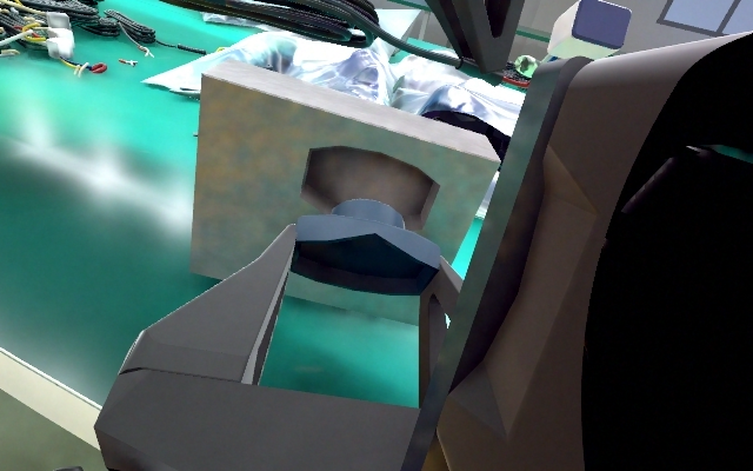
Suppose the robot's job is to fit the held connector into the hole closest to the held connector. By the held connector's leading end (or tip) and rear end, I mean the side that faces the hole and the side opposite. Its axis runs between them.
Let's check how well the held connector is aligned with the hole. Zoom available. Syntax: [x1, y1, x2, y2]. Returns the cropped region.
[250, 70, 490, 310]
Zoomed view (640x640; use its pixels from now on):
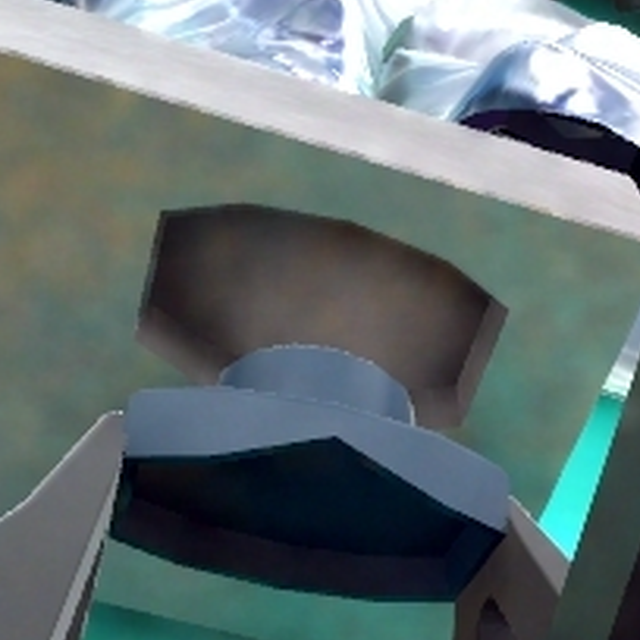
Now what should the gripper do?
Swing the held connector's rear end 22.2° toward the camera, pivoting on its leading end. Move the held connector 0.002 m toward the camera. Then slide it straight in.
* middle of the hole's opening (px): (318,324)
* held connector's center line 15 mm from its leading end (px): (307,481)
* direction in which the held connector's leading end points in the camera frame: [0.06, -0.81, 0.59]
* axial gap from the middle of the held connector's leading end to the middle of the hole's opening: 0.018 m
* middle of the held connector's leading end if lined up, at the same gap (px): (313,379)
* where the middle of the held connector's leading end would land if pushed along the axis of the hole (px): (320,339)
